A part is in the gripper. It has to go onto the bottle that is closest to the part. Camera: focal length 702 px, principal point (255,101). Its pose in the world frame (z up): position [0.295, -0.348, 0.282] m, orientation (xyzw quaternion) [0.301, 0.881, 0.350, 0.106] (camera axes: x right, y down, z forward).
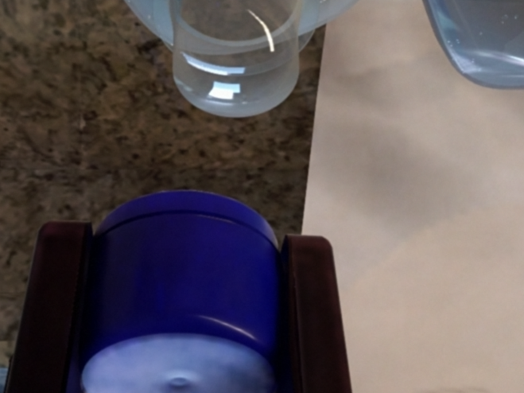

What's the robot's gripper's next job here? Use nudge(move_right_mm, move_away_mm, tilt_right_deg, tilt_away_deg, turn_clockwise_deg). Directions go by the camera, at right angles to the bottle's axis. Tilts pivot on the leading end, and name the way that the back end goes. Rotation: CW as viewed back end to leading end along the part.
nudge(7.5, -9.7, 0, 0, 0)
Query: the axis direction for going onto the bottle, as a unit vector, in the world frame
[0.00, 0.00, -1.00]
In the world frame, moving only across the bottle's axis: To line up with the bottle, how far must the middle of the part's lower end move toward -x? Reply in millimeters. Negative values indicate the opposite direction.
12.0
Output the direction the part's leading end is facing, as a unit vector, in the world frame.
[0.01, 0.00, -1.00]
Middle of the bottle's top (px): (235,72)
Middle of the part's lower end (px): (185,246)
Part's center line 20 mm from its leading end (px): (179,369)
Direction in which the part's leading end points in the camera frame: [-0.03, -0.68, 0.73]
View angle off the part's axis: 54.4 degrees
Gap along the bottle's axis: 30.8 mm
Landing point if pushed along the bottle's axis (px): (193,110)
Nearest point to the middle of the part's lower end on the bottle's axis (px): (236,208)
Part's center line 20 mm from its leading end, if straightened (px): (178,369)
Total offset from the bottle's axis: 12.2 mm
